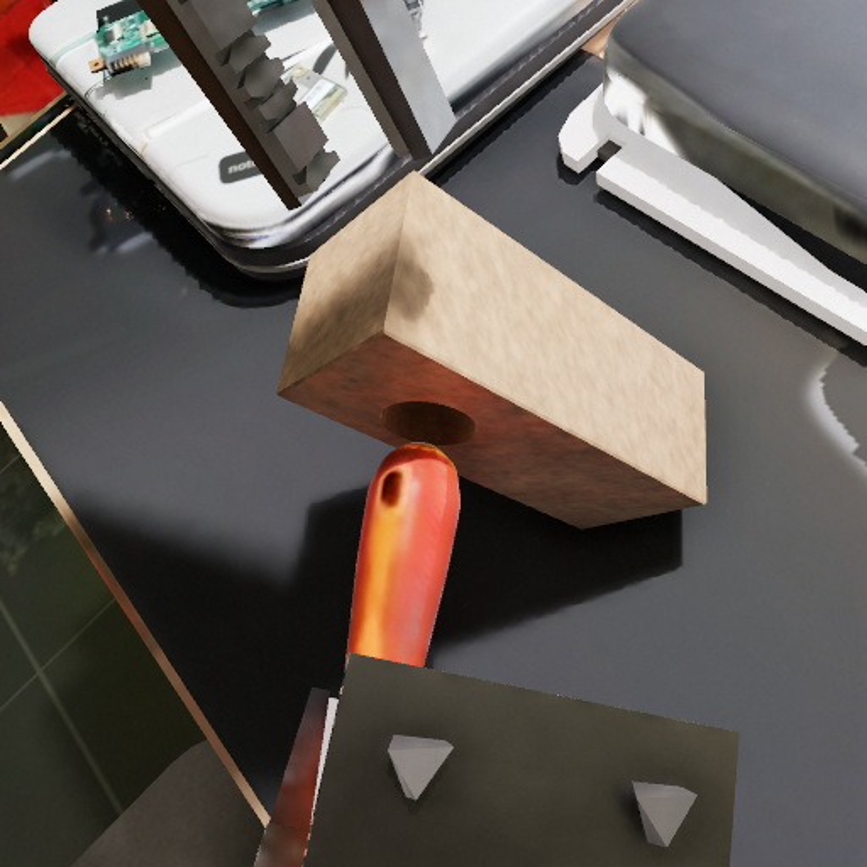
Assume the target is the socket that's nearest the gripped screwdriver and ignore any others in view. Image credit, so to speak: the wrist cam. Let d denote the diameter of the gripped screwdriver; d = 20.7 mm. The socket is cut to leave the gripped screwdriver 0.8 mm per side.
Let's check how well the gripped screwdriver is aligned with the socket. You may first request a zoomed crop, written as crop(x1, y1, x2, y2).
crop(220, 300, 640, 720)
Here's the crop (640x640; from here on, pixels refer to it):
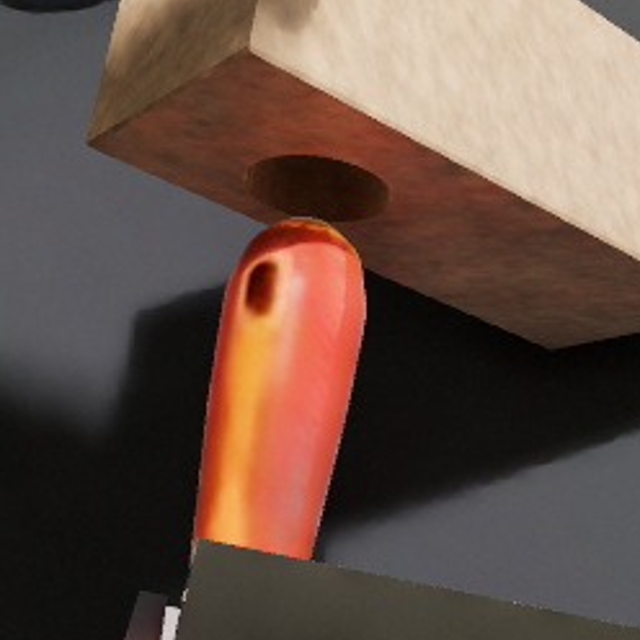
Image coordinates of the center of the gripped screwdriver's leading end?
(309, 227)
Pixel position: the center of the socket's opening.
(317, 190)
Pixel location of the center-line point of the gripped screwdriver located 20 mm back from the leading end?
(286, 354)
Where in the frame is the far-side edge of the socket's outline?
(312, 219)
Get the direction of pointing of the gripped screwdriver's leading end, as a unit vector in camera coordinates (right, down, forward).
[0.16, -0.90, 0.41]
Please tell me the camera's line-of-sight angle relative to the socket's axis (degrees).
64.8
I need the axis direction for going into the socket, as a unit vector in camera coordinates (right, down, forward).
[0.13, -0.90, 0.42]
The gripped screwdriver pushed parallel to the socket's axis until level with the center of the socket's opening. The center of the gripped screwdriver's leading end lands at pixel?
(313, 201)
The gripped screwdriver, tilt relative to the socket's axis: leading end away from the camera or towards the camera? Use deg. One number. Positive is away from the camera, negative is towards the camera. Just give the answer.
-0.4
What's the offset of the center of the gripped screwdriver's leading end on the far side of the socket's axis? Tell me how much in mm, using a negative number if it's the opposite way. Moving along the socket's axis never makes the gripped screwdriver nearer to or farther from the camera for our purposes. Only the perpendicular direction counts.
4
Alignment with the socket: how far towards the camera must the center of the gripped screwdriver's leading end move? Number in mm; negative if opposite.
4
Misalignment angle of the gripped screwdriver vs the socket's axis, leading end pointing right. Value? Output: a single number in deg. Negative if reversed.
1.5
